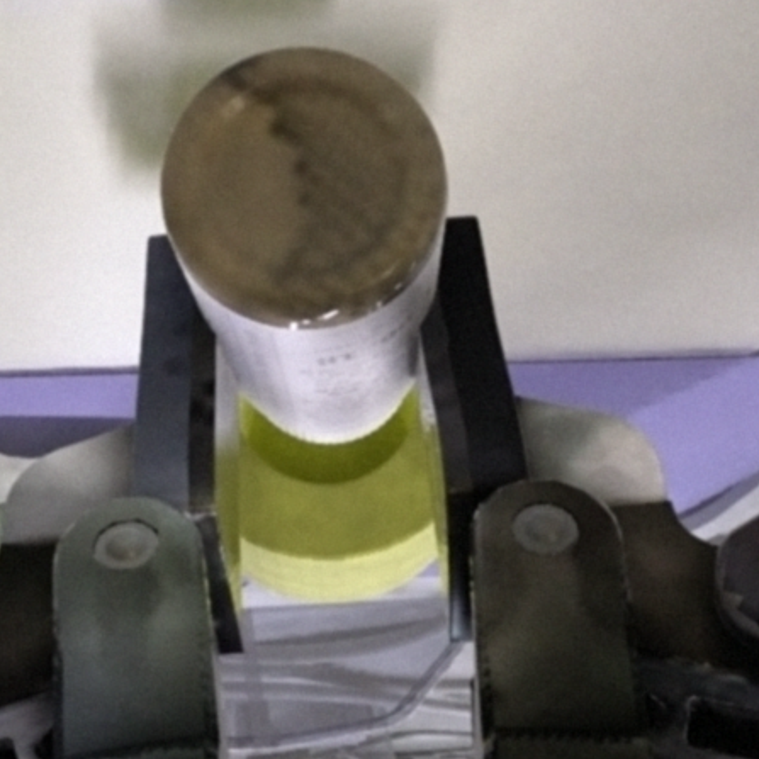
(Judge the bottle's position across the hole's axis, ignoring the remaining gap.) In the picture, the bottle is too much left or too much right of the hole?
Too much right
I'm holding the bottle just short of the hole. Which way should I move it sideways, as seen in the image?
Left.
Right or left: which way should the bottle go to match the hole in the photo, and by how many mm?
Left, 1 mm
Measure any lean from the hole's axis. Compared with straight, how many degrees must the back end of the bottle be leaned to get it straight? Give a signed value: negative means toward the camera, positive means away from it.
+5°
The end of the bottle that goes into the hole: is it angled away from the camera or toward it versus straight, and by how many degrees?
Away from the camera, 5°
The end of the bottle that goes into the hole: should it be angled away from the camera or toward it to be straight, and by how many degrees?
Toward the camera, 5°
